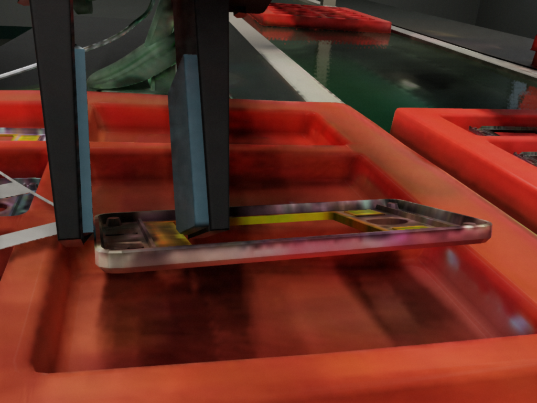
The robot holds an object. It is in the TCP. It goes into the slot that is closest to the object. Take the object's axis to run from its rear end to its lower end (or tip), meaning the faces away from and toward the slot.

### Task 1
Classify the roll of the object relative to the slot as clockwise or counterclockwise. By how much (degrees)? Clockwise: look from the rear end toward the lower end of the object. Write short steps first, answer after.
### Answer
Across its lower end, its midline runs from [94, 249] to [440, 225]
Matched to the slot, that would run from [95, 245] to [449, 228]
So it's rolled about 5° counterclockwise
Answer: Counterclockwise, 5°
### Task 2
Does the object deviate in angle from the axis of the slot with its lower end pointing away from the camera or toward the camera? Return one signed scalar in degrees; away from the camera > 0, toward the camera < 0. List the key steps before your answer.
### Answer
If it were straight, the object would be seen about 63° from end-on
It's seen about 78° from end-on
Its rear end leans 78 - 63 = 15° away from the camera, so its lower end points toward the camera
Answer: -15
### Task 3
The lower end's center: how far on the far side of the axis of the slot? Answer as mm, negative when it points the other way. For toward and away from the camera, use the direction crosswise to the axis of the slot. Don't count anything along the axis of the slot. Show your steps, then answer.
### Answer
Lower end at [285, 236], slot at [285, 277]
Gap along the axis ≈ 15.1 mm
Pushed straight in, it lands at [280, 285]
Its miss has a component of 8.8 px toward the camera
Scale that way ≈ 1.91 px/mm
Offset = 8.8 / 1.91 = 4.6 mm
Answer: -4.6
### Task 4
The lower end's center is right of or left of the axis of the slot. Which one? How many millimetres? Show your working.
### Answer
Lower end at [285, 236], slot at [285, 277]
Gap along the axis ≈ 15.1 mm
Pushed straight in, it lands at [280, 285]
Its miss has a component of 3.8 px left
Scale that way ≈ 3.61 px/mm
Offset = 3.8 / 3.61 = 1.1 mm
Answer: Left, 1.1 mm
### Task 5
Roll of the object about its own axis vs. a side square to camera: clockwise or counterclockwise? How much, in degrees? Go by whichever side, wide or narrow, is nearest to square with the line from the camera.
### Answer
Counterclockwise, 20°
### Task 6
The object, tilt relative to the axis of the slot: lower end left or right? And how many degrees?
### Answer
Right, 5°
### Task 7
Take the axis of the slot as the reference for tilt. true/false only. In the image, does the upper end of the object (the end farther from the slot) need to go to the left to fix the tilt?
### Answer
false
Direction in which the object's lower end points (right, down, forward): [0.00, 0.99, 0.14]
